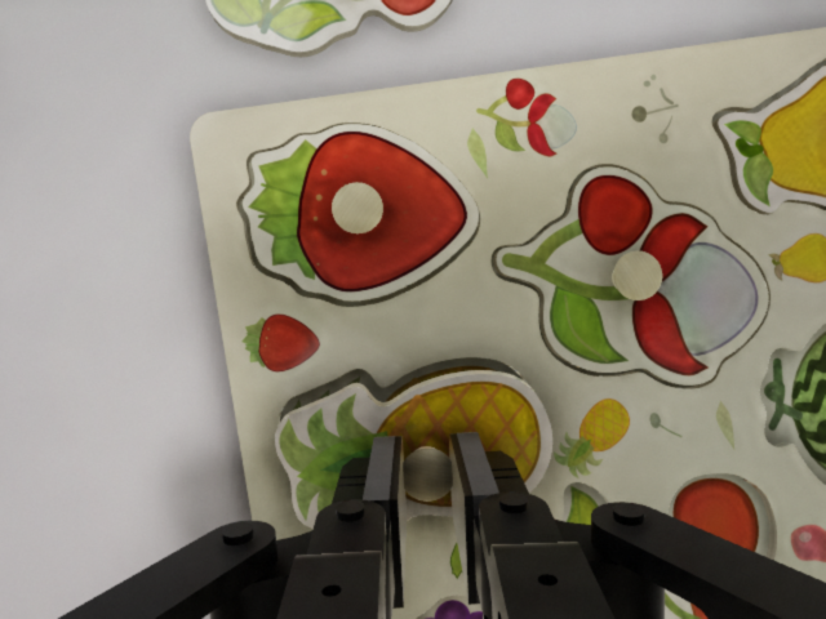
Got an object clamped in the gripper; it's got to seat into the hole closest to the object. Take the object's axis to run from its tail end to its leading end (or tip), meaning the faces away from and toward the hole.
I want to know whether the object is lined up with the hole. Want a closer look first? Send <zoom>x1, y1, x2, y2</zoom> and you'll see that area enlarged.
<zoom>190, 199, 610, 619</zoom>
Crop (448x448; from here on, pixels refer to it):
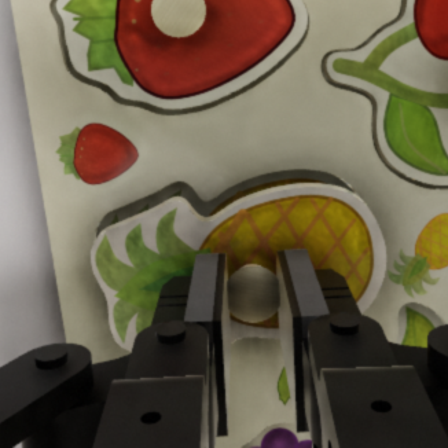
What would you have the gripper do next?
Tilt the object's tail end 3° right and 11° up in the image, pivoting on its leading end. Then guide it straight in.
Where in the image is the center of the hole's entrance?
(238, 256)
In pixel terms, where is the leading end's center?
(241, 264)
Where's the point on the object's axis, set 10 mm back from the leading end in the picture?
(241, 281)
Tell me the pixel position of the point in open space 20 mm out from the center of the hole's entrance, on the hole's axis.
(244, 271)
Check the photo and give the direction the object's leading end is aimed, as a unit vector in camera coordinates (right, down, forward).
[-0.01, -0.17, 0.99]
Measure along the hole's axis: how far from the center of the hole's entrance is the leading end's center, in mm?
Unclear when looking along the axis: about 6 to 25 mm. A side view would settle it.
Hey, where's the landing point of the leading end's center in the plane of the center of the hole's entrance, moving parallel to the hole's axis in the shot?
(238, 257)
